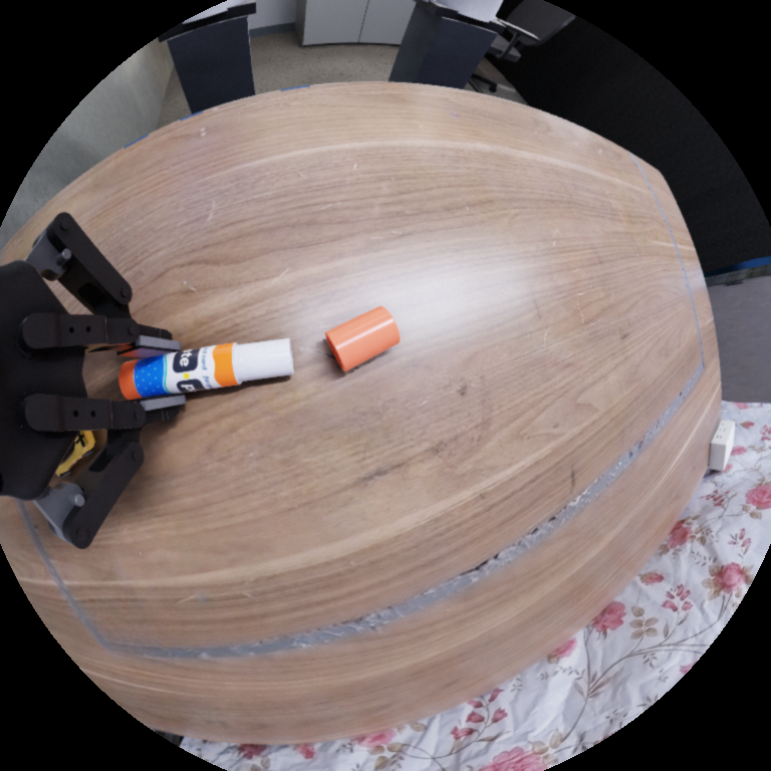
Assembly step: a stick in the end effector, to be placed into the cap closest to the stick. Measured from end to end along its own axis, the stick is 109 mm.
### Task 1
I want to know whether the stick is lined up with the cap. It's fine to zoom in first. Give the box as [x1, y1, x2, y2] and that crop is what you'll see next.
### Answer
[180, 240, 400, 460]
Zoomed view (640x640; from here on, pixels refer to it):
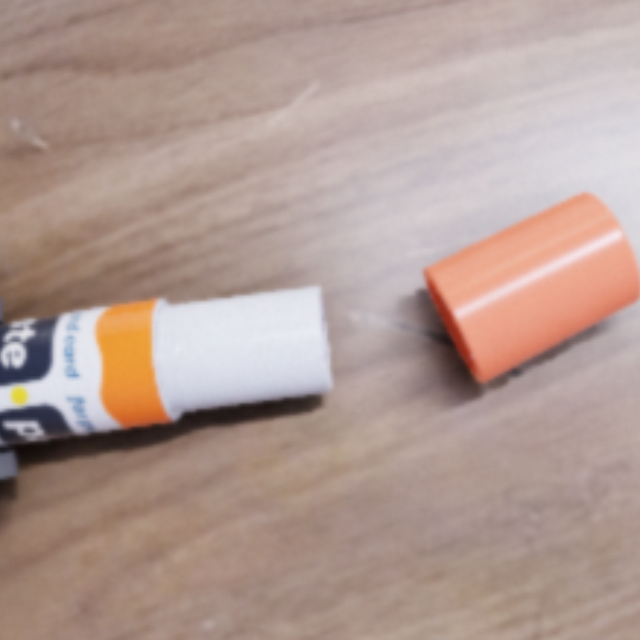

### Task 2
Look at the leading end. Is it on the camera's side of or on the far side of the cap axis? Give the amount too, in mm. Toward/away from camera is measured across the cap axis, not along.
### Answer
Unclear from this view: somewhere between 16.0 mm to the camera's side and 9.0 mm to the far side. A closer look or another angle would help.

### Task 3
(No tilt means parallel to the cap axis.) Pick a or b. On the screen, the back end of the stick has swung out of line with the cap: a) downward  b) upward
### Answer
b

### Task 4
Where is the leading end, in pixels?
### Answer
(325, 339)

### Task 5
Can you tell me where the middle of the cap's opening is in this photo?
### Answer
(451, 327)

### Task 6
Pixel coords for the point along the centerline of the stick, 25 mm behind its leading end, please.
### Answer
(201, 355)

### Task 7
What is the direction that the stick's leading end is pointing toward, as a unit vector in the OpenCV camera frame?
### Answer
[0.95, -0.13, 0.27]

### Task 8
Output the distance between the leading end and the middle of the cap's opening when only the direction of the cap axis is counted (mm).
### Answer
22.8

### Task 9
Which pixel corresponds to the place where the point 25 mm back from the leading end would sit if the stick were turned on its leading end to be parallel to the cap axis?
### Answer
(215, 400)

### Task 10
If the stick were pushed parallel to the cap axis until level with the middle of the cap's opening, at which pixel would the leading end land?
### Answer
(428, 284)
